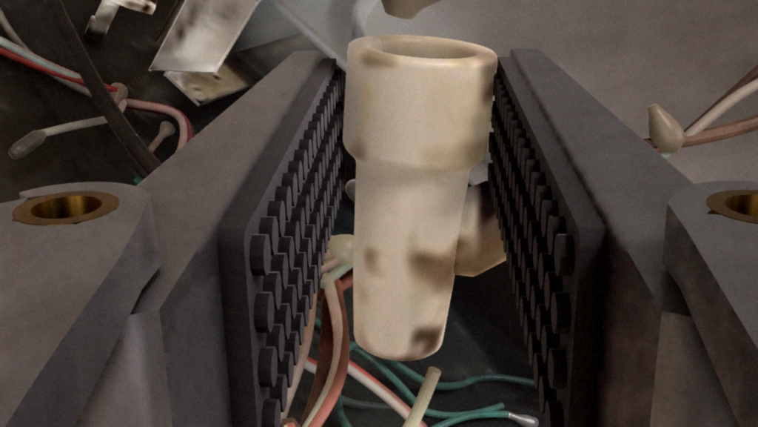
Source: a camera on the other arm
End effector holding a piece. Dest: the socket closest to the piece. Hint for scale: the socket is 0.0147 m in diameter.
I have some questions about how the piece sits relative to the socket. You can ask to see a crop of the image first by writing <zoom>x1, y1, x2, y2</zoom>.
<zoom>250, 0, 560, 310</zoom>
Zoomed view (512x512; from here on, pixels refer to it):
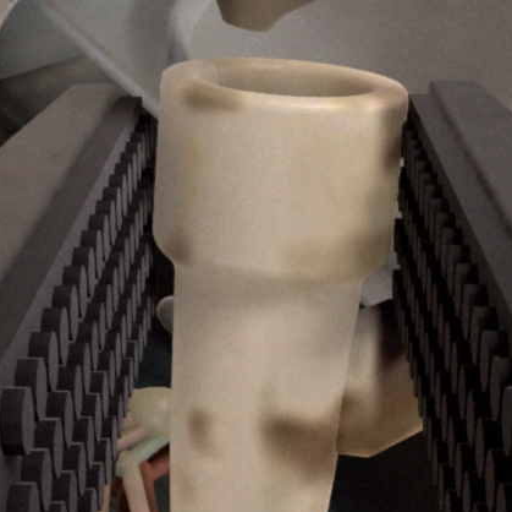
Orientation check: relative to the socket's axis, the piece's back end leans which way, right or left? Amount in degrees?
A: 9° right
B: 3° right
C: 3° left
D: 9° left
A
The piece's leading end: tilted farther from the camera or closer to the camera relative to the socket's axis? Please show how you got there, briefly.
If it were straight, the piece would be seen about 82° from end-on
It's seen about 78° from end-on
Its back end leans 82 - 78 = 4° closer to the camera, so its leading end points farther from the camera
So: Farther
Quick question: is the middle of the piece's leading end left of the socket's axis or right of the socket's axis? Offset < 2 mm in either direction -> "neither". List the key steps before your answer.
Leading end at (245, 26), socket at (285, 77)
Gap along the axis ≈ 4.6 mm
Pushed straight in, it lands at (241, 82)
Its miss has a component of 43.2 px left
Scale that way ≈ 11.7 px/mm
Offset = 43.2 / 11.7 = 3.7 mm
So: Left
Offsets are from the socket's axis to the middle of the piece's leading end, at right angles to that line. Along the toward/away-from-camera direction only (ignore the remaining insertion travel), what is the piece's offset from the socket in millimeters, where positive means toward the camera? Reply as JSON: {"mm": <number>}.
{"mm": 4.2}
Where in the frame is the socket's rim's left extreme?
(196, 70)
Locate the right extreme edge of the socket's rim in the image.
(373, 84)
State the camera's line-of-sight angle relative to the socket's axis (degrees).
80°
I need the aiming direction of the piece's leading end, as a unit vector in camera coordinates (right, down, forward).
[-0.22, 0.89, 0.41]
